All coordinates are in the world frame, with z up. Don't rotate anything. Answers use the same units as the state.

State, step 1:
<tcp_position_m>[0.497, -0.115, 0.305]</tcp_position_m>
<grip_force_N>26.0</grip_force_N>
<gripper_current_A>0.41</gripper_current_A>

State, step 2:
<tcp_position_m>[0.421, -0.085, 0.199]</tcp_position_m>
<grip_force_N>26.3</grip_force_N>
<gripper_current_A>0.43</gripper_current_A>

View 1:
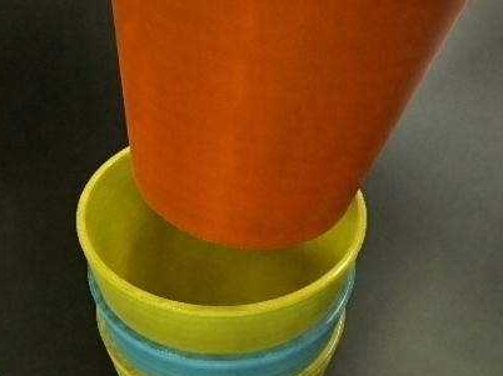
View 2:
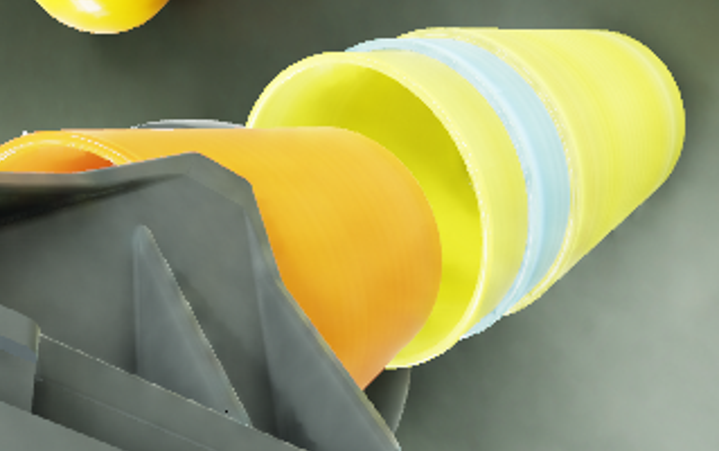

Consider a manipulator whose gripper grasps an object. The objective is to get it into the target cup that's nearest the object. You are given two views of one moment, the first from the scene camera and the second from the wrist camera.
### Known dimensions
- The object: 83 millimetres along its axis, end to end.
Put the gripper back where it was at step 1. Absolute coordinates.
[0.497, -0.115, 0.305]

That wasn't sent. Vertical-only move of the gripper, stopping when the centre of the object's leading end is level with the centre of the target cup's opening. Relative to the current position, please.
[0.000, 0.000, -0.012]
